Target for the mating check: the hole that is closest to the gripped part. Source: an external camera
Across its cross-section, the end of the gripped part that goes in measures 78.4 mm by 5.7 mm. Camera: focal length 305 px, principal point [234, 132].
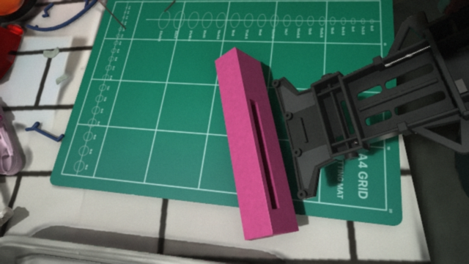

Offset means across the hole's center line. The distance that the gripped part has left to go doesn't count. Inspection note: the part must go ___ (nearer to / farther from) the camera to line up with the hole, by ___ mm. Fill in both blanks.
Farther from, 14.5 mm
